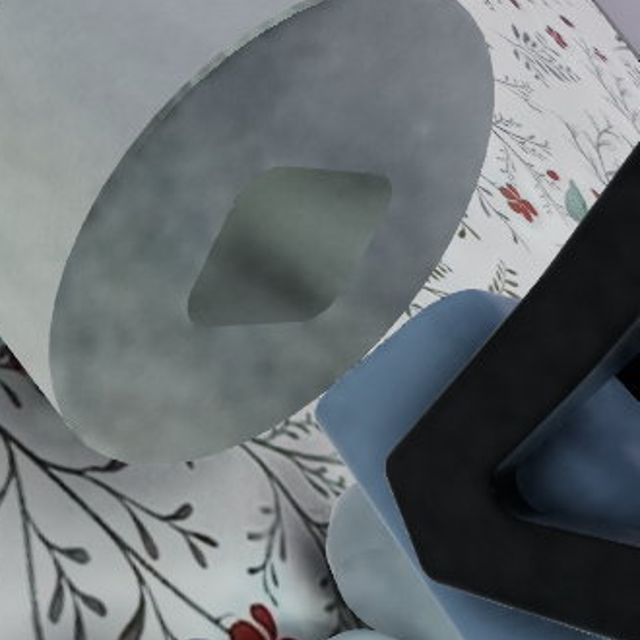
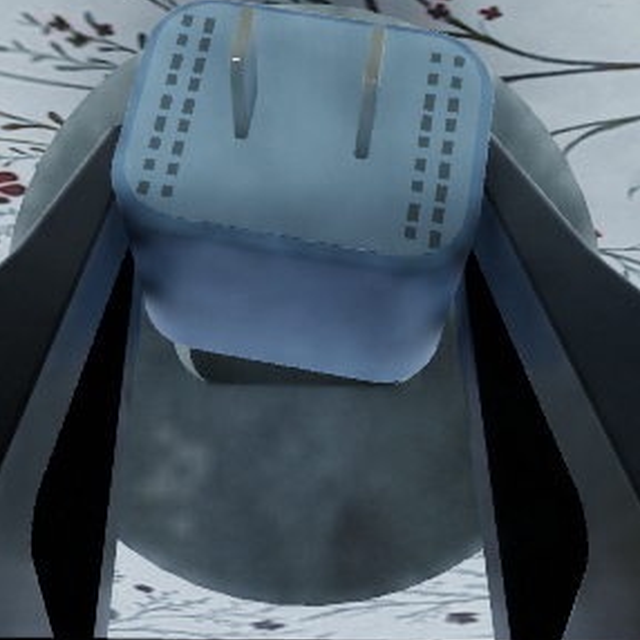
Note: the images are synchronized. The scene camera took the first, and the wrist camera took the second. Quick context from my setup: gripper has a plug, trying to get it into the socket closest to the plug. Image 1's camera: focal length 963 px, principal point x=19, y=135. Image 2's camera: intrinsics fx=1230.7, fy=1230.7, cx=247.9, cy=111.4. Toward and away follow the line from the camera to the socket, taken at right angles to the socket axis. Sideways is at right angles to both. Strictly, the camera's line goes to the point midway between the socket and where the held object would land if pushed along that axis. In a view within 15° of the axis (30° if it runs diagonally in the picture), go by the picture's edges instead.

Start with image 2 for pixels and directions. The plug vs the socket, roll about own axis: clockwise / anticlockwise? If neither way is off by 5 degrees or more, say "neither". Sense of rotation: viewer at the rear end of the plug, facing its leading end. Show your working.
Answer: Across its leading end, its midline runs from x=160, y=238 to x=444, y=288
Matched to the socket, that would run from x=156, y=261 to x=445, y=265
So it's rolled about 10° clockwise
Final answer: Clockwise
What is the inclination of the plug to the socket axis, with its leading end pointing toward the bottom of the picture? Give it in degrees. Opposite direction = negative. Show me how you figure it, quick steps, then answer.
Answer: Leading end at x=300, y=263
50 mm back along its center line: x=307, y=69
If it were straight, that would be at x=302, y=192
The difference has a component of 127.0 px toward the top of the picture
At about 10.17 px/mm, that's 127.0 / 10.17 = 12.5 mm
Its rear end leans asin(12.5 / 50) = 14° that way, so its leading end points toward the bottom of the picture
Final answer: 14
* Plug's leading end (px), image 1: x=431, y=356
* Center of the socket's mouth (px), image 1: x=294, y=249
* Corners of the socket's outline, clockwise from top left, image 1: x=252, y=162, x=405, y=176, x=327, y=320, x=172, y=329
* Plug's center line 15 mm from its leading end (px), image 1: x=504, y=448
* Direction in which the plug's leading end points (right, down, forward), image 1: [-0.38, -0.68, 0.63]
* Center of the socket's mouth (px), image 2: x=301, y=285
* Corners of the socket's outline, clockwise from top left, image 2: x=177, y=189, x=427, y=191, x=432, y=387, x=171, y=383
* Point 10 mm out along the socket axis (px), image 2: x=302, y=278
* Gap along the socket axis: 27.7 mm
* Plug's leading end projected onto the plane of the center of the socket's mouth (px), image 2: x=299, y=287
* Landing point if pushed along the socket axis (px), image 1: x=295, y=248
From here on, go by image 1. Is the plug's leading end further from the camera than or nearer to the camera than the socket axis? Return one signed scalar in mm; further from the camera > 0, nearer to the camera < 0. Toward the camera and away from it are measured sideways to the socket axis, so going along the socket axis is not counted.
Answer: 0.2
